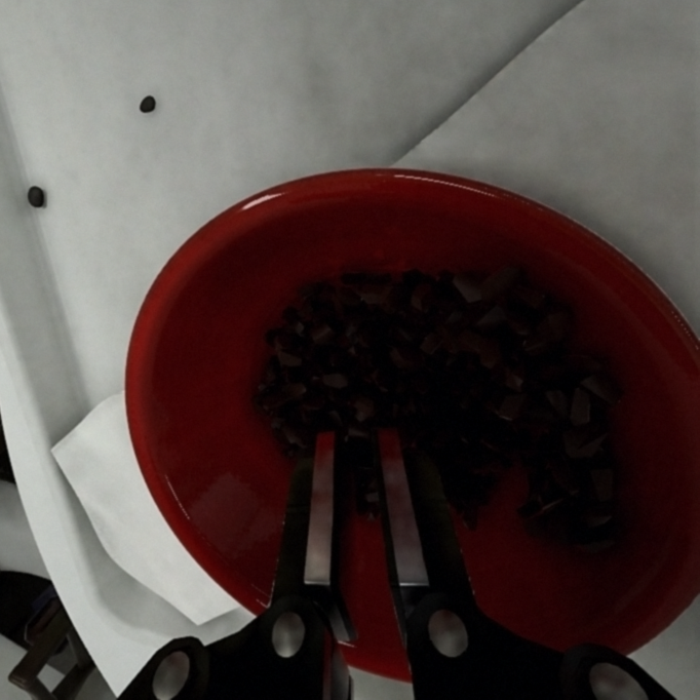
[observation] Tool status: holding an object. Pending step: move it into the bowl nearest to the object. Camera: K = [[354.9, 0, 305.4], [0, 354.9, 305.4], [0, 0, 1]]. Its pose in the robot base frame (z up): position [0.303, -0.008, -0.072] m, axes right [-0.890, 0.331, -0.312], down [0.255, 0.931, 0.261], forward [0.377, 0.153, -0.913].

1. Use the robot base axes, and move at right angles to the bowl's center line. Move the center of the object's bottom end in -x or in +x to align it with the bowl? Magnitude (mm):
+x, 3.4 mm
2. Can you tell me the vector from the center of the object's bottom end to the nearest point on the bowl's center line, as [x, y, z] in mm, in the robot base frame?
[3.4, 9.8, 0.0]
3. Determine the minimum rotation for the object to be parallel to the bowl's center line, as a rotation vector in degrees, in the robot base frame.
[5, 8, 0]
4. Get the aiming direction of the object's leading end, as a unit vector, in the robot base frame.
[0.15, -0.09, -0.98]
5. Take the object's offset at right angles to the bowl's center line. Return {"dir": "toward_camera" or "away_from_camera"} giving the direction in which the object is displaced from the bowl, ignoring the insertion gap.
{"dir": "toward_camera"}
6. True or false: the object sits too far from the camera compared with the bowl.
False
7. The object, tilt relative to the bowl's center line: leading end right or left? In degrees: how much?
Left, 10°
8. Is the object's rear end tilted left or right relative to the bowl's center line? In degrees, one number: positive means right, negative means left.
10
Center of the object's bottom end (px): (362, 448)
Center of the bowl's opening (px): (362, 473)
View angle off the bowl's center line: 41°
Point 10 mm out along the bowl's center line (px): (356, 500)
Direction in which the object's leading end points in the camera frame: [0.15, -0.30, 0.94]
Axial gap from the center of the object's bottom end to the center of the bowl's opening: 2.3 mm
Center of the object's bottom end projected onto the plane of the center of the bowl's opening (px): (363, 442)
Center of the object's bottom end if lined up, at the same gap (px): (361, 479)
